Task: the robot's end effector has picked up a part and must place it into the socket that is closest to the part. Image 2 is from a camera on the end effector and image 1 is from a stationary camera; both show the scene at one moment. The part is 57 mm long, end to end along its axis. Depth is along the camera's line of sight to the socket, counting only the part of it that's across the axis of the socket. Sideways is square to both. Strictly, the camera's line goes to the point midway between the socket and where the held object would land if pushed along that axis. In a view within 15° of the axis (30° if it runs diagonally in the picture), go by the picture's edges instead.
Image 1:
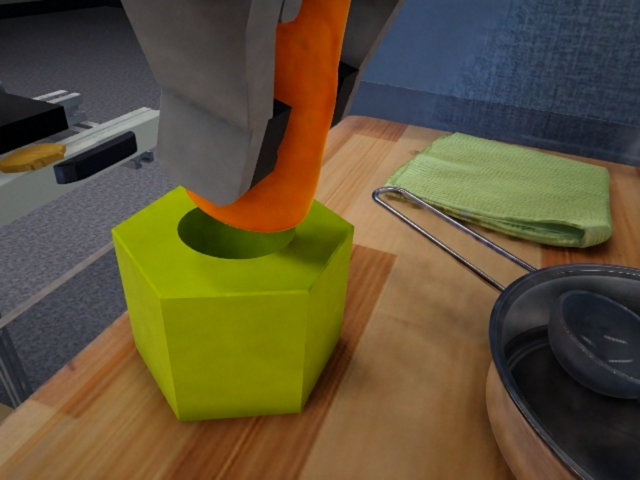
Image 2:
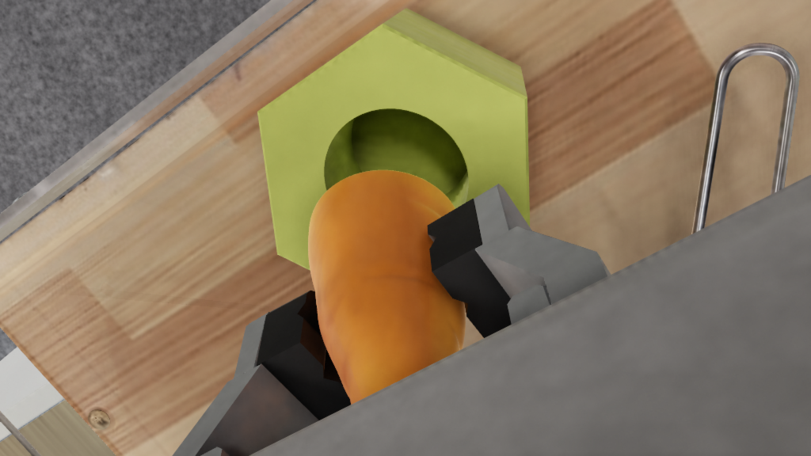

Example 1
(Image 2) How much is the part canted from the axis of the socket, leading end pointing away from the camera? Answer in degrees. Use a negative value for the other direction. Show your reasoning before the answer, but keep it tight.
Leading end at (385, 235)
30 mm back along its center line: (388, 330)
If it were straight, that would be at (361, 298)
The difference has a component of 23.2 px further from the camera
At about 5.25 px/mm, that's 23.2 / 5.25 = 4.4 mm
Its back end leans asin(4.4 / 30) = 8° that way, so its leading end points nearer to the camera
=> -8

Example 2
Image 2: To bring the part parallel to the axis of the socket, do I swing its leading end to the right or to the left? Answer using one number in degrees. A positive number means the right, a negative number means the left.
12

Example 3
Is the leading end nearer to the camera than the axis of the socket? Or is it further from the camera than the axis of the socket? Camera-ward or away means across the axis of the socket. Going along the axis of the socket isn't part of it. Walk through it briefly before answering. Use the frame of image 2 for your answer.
Image 2: leading end at (385, 235), socket at (395, 181)
Image 1: leading end at (247, 193), socket at (237, 226)
Let g be the gap along the axis, d the offset away from image 2's camera, and s the offset to the right in image 2
s ≈ 2.4 mm
In image 2 it looks 11.0 mm out along the axis: 0.31 g + 0.95 d - 0.02 s = 11.0
In image 1 it looks 8.3 mm out along the axis: 0.85 g - 0.53 d + 0.03 s = 8.3
Solving: g = 14.1 mm, d = 7.0 mm
=> further
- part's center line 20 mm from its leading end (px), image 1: (266, 121)
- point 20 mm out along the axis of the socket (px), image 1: (235, 159)
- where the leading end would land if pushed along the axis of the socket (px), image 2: (393, 213)
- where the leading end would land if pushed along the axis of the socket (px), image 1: (248, 239)
